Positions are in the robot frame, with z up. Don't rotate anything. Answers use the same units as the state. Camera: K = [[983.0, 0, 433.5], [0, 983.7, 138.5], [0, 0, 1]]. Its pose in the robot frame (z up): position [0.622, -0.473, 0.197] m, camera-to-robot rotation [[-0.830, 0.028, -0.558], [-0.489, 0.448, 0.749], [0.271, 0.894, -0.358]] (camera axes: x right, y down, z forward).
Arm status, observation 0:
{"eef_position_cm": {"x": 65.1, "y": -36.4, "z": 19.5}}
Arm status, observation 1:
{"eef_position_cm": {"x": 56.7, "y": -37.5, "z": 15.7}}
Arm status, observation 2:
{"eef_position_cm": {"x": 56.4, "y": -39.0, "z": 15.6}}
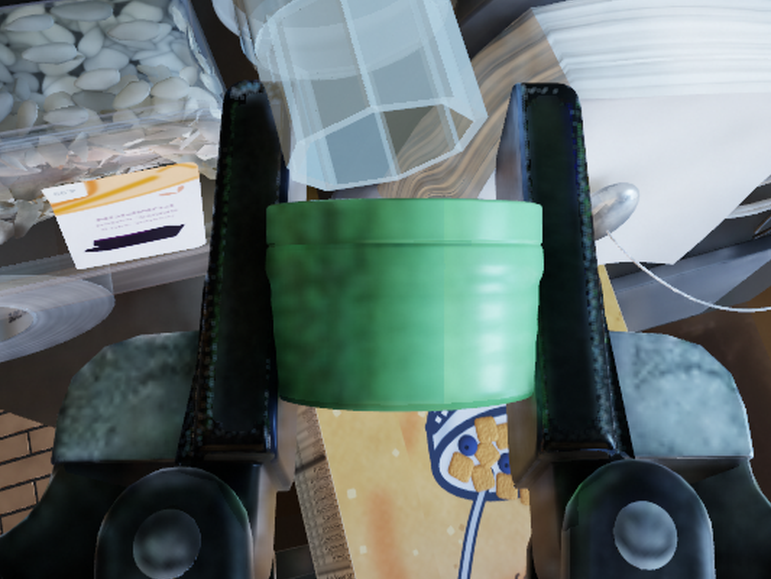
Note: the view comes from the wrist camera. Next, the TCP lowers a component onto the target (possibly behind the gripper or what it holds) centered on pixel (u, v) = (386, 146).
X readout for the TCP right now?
56.4 cm
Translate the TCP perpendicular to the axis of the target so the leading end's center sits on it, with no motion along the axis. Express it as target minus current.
{"x": 0.0, "y": 0.1, "z": 0.0}
